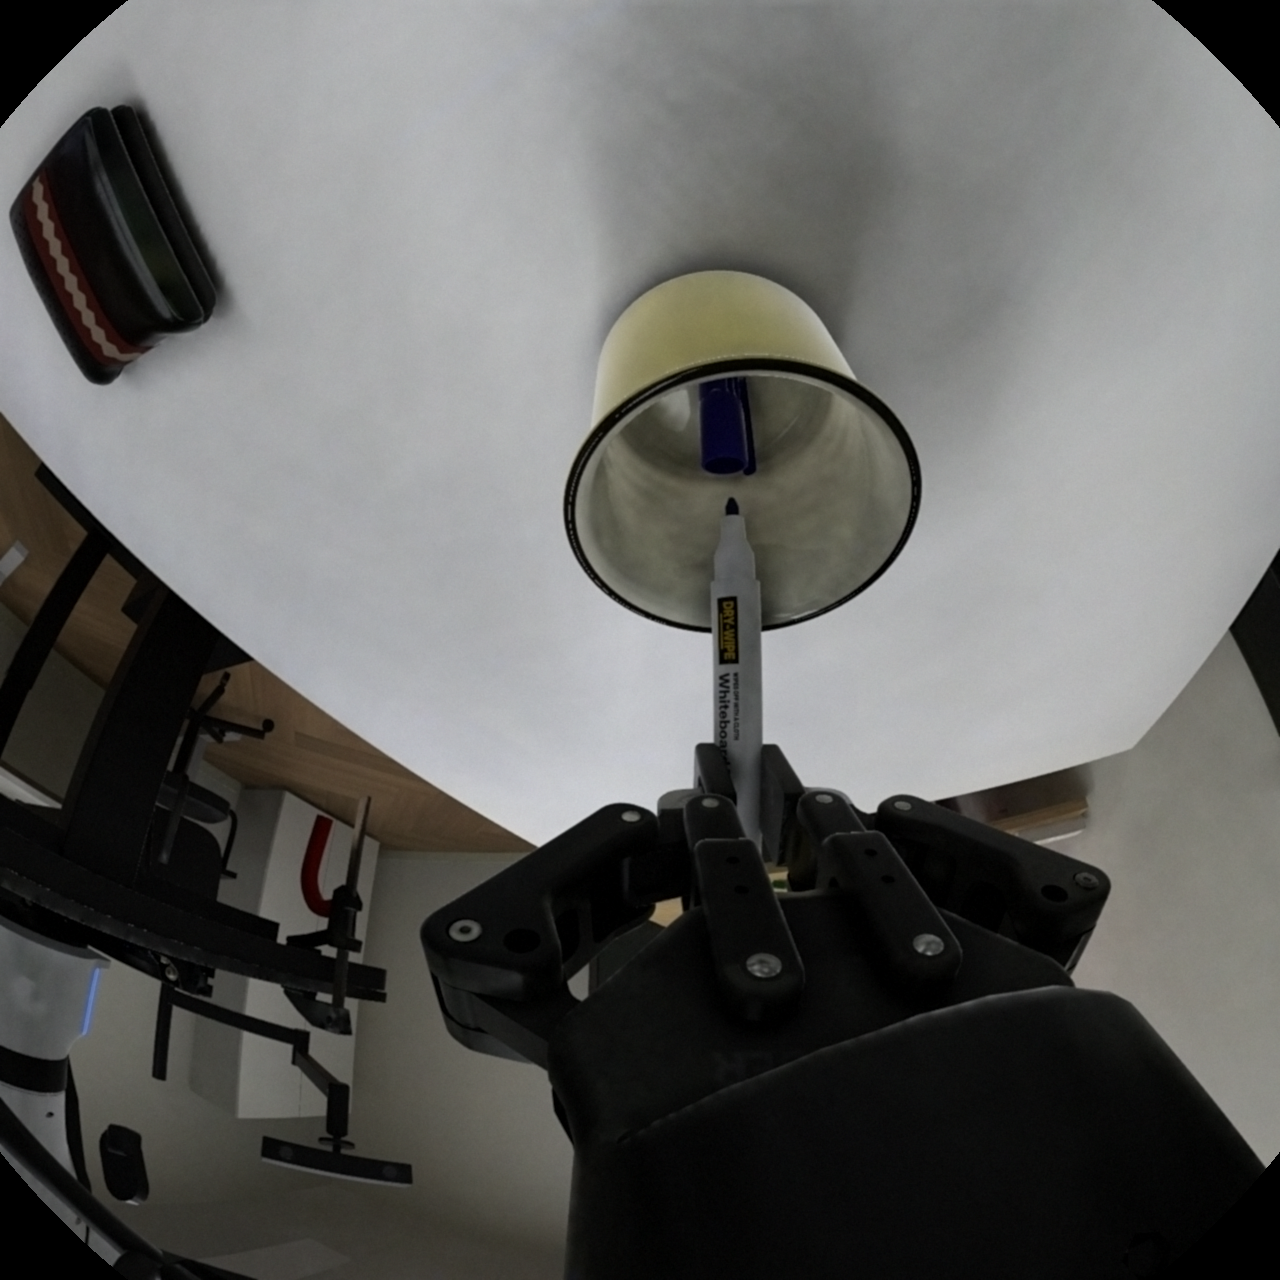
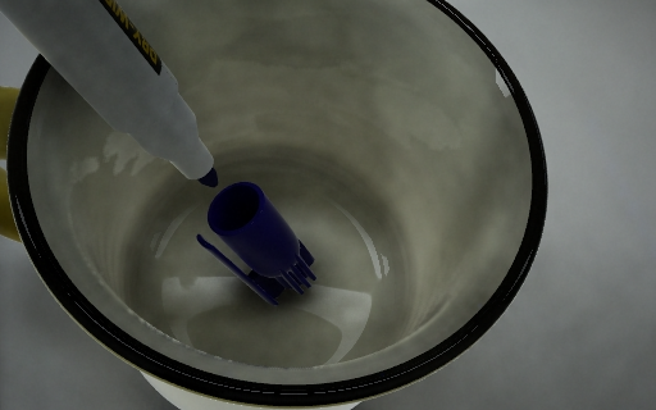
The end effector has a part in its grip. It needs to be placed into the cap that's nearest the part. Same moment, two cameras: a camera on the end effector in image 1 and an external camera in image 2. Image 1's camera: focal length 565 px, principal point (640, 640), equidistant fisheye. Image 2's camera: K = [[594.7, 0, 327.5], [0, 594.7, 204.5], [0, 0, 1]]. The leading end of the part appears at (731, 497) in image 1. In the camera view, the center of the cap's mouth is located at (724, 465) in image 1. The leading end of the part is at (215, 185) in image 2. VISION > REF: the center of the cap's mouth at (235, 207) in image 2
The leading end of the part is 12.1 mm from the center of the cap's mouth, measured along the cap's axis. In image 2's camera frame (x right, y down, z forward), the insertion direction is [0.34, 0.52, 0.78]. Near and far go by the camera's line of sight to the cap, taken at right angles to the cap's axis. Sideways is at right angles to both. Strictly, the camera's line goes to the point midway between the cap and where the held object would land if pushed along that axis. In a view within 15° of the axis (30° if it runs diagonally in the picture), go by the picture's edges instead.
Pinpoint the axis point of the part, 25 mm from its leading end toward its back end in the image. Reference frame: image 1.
(734, 572)

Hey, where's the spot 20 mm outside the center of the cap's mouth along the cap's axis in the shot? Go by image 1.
(727, 522)

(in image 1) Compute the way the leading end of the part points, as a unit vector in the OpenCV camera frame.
[0.00, -0.99, 0.13]

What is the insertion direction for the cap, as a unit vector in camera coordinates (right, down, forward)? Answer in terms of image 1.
[-0.01, -0.99, 0.12]

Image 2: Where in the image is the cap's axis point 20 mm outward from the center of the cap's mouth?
(192, 160)

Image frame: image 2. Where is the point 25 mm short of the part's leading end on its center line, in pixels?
(153, 113)

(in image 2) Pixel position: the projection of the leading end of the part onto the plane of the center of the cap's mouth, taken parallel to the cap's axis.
(239, 212)

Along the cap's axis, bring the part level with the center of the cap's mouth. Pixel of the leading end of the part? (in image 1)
(729, 463)

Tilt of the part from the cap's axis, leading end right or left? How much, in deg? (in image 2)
Left, 0.6°

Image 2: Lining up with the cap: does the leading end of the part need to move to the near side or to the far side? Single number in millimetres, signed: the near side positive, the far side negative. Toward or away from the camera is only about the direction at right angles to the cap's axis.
-2.3

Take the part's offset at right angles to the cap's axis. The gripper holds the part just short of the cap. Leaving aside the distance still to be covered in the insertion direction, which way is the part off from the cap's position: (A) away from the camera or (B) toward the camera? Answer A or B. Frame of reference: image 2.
B
